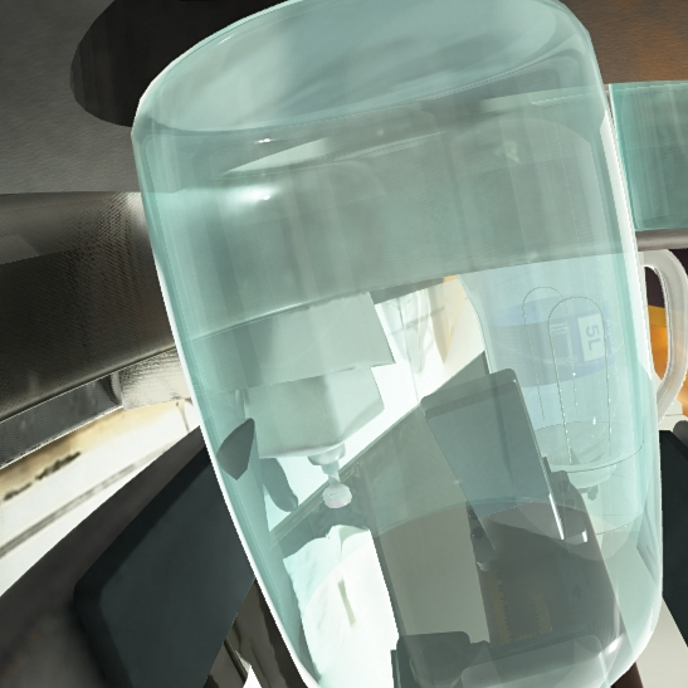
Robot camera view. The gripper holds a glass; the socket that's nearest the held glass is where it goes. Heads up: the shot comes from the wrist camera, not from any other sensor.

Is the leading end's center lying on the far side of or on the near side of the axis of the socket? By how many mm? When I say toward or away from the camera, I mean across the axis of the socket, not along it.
0.4 mm to the far side

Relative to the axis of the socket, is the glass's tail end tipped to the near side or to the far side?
Far side

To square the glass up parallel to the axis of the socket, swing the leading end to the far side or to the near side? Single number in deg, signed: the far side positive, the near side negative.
+3

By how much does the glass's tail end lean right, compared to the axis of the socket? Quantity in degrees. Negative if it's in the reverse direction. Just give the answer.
+1

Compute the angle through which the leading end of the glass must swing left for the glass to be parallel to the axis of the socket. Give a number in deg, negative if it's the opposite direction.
-1
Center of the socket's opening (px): [312, 46]
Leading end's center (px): [356, 67]
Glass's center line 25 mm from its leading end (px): [401, 270]
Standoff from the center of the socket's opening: 3.9 mm
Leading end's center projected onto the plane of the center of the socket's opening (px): [350, 39]
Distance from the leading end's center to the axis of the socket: 4.4 mm
